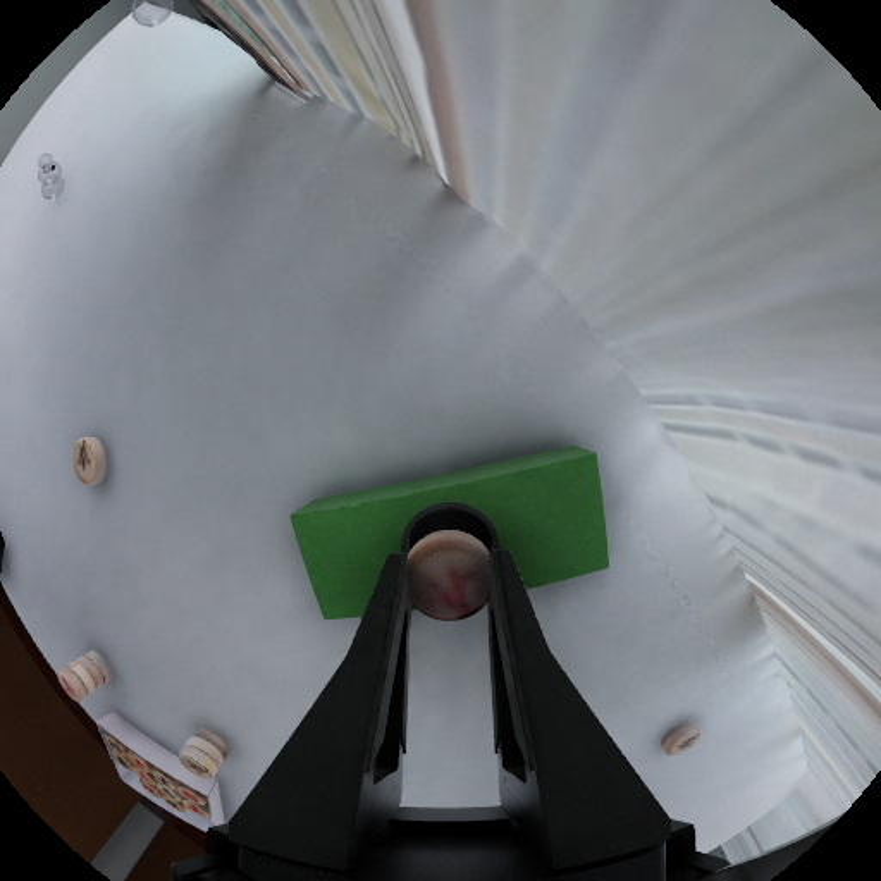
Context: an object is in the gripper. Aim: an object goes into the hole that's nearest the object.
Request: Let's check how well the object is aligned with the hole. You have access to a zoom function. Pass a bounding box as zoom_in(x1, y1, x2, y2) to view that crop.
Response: zoom_in(380, 470, 560, 650)
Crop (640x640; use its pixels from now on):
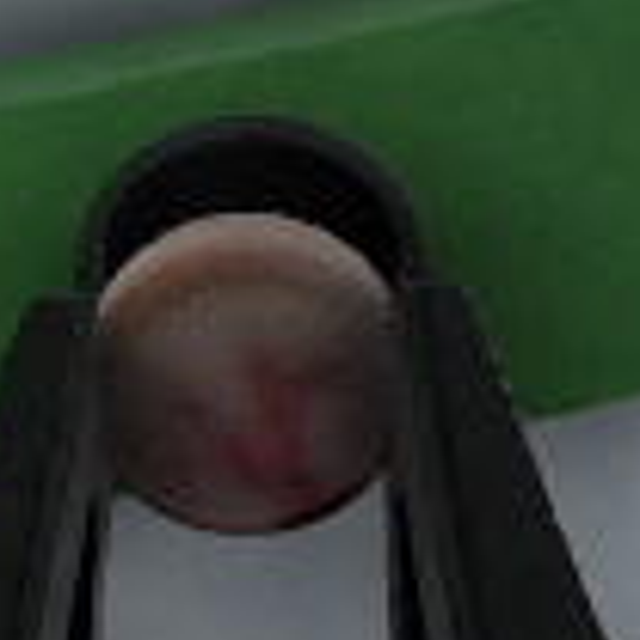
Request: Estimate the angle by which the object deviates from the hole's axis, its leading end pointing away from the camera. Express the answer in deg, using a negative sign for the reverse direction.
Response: 3.8
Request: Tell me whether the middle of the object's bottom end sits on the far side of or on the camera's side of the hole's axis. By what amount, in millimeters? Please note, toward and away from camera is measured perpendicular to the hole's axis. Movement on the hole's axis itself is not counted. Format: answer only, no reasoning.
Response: far side, 1.9 mm
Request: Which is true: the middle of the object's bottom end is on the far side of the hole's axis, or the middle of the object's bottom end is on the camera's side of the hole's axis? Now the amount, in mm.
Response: far side, 1.9 mm
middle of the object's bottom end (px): [247, 355]
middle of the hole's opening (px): [250, 282]
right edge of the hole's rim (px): [405, 288]
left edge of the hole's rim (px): [95, 274]
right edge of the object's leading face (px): [402, 359]
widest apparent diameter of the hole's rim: 310 px
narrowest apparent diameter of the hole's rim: 280 px
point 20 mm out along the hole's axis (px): [245, 376]
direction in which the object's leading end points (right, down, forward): [0.03, -0.03, 1.00]
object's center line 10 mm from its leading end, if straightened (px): [244, 408]
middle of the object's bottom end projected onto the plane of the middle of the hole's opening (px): [249, 301]
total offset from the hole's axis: 1.9 mm
